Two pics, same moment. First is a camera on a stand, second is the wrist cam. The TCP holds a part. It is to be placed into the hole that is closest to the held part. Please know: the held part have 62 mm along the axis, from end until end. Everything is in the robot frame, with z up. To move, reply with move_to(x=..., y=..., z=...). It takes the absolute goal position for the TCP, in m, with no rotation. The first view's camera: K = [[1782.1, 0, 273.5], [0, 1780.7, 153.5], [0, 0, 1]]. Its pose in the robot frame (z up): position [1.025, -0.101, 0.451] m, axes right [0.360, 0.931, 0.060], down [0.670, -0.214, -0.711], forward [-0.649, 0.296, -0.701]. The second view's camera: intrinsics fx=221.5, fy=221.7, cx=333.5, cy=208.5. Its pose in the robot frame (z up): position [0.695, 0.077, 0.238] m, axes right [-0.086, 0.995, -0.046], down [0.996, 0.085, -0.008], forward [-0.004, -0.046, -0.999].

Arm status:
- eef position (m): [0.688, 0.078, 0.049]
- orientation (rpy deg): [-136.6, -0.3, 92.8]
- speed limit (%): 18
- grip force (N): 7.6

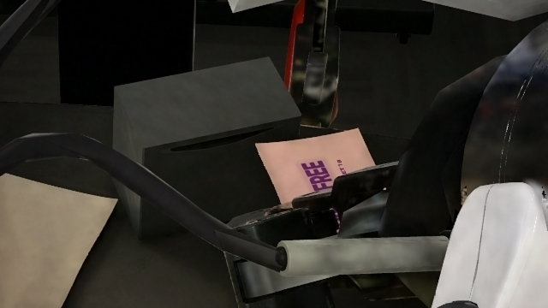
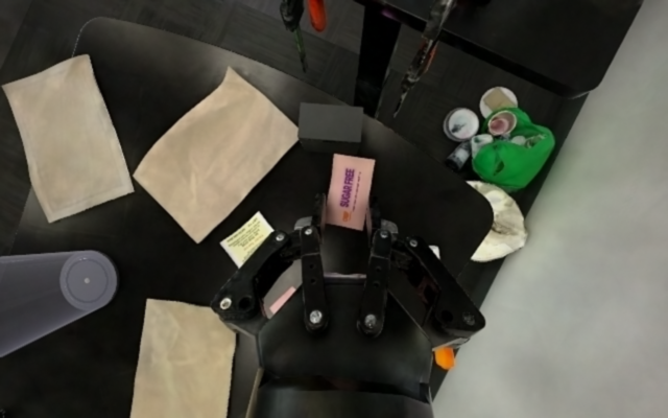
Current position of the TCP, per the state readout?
[0.688, 0.078, 0.049]
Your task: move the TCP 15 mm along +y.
move_to(x=0.688, y=0.093, z=0.049)
